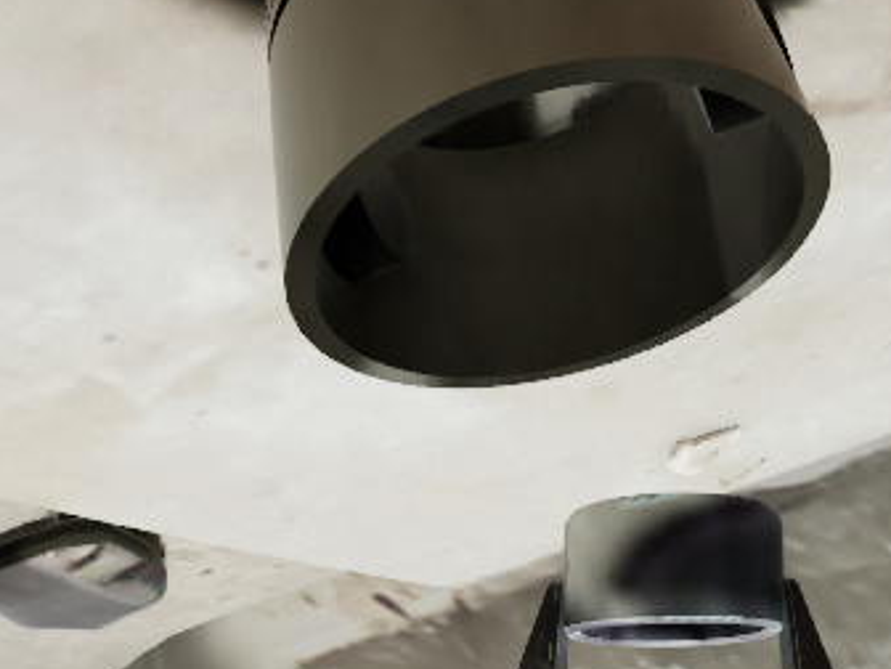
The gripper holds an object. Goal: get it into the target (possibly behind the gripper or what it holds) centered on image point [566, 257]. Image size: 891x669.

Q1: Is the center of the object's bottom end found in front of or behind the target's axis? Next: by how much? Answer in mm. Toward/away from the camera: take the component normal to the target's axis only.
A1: 34.6 mm behind
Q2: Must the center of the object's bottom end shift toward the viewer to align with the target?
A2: Yes
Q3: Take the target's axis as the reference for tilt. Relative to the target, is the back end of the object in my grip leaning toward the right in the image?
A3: No
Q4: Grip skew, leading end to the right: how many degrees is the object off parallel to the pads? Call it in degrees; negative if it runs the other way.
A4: 0
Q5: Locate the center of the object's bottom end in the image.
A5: (673, 520)
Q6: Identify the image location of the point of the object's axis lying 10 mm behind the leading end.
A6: (674, 592)
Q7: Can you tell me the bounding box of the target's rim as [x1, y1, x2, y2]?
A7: [315, 81, 803, 377]
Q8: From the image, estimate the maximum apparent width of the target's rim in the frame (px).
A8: 506
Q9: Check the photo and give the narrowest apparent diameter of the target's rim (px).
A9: 272
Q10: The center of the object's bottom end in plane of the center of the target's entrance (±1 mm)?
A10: No
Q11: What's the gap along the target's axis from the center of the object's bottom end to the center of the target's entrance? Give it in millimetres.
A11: 23.1 mm
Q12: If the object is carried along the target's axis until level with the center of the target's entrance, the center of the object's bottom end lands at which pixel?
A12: (627, 370)
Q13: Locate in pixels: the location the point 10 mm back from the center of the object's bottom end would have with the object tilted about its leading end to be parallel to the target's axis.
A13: (694, 589)
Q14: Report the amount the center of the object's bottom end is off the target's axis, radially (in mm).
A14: 34.7
